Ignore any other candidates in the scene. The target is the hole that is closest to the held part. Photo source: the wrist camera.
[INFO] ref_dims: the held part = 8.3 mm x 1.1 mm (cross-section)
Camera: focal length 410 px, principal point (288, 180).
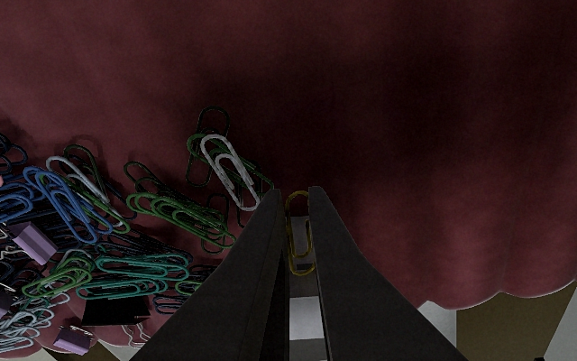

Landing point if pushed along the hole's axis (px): (305, 275)
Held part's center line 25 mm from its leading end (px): (296, 206)
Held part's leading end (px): (305, 274)
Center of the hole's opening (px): (311, 266)
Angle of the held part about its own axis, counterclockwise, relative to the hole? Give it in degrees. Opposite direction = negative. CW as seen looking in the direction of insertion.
+21
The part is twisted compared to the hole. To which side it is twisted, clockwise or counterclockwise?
Counterclockwise
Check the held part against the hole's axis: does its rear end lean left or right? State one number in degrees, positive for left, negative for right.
+1
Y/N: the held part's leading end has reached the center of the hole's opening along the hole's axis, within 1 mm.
Yes
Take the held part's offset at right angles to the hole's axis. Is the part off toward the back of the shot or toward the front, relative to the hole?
Toward the front
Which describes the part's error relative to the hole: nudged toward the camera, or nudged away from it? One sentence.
It's nudged toward the camera.
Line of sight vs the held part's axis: 42°
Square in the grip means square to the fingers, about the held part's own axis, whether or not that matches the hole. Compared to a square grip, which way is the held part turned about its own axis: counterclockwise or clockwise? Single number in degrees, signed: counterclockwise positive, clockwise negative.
+22
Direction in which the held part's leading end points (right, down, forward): [0.11, 0.81, 0.57]
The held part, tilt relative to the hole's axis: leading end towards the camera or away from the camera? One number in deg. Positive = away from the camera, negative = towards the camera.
-5
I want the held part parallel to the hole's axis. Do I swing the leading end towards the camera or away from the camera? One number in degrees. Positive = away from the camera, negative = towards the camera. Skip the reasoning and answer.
+5
